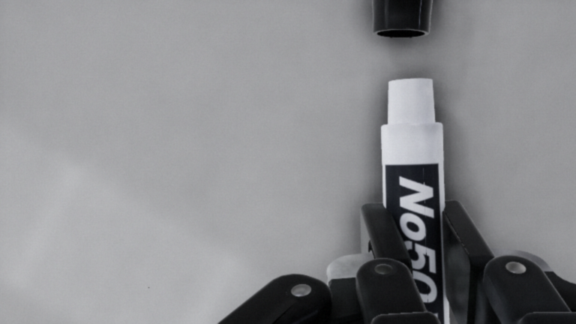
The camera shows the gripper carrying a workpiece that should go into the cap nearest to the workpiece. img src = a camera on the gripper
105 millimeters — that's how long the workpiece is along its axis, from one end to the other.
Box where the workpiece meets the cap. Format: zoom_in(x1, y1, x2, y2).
zoom_in(290, 0, 540, 250)
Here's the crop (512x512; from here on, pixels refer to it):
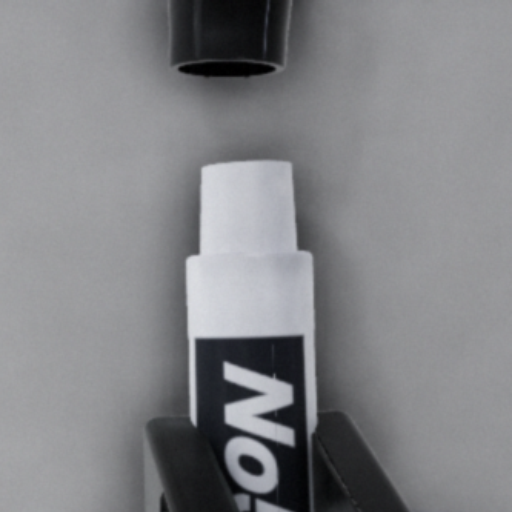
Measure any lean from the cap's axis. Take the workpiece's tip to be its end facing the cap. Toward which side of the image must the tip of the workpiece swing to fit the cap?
Right
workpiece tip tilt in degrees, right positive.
-3.9
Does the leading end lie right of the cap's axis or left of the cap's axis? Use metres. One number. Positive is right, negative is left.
+0.0031
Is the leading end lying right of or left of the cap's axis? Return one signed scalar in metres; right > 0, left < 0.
+0.0031
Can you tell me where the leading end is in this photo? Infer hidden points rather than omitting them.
(245,166)
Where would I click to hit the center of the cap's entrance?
(226,69)
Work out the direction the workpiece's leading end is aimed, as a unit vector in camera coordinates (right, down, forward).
[-0.03, -1.00, -0.02]
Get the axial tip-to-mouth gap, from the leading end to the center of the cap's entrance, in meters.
0.0131
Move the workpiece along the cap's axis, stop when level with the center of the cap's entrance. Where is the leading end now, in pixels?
(250,69)
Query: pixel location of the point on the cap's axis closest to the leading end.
(222,165)
